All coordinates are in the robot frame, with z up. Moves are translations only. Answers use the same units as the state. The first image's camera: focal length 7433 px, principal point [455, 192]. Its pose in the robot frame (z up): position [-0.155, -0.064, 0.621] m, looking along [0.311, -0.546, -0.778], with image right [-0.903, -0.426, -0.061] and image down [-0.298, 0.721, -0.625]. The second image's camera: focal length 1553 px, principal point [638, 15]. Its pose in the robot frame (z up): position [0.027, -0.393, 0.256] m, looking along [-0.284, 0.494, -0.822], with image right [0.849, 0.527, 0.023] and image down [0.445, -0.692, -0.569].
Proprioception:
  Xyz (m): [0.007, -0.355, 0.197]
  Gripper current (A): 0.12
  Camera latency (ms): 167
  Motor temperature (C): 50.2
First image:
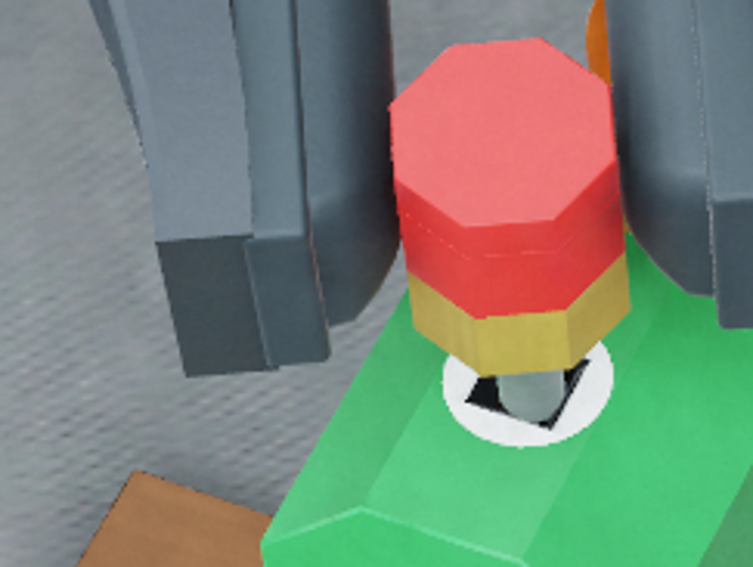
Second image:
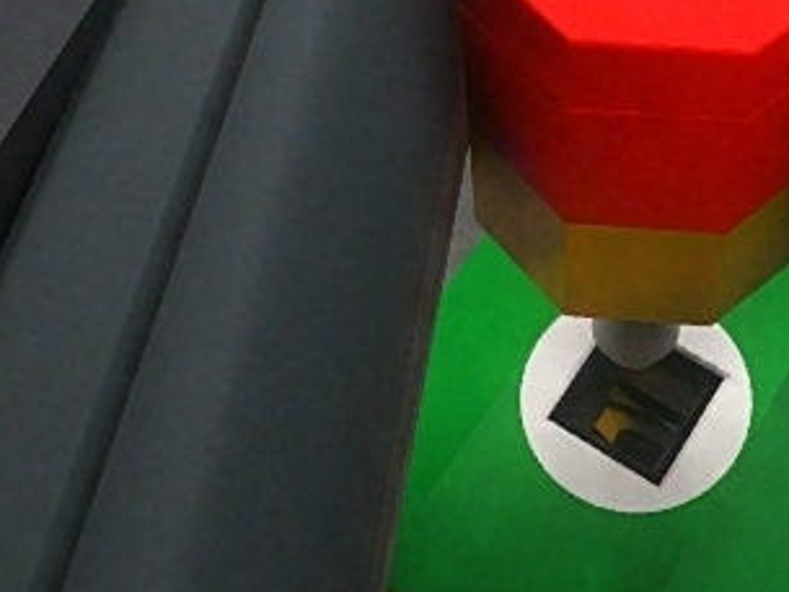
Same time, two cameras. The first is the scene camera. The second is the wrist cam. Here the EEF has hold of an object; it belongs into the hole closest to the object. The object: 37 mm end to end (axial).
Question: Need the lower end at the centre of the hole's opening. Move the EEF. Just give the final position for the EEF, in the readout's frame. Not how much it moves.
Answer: [0.009, -0.357, 0.196]
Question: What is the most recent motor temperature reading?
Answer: 50.2 C
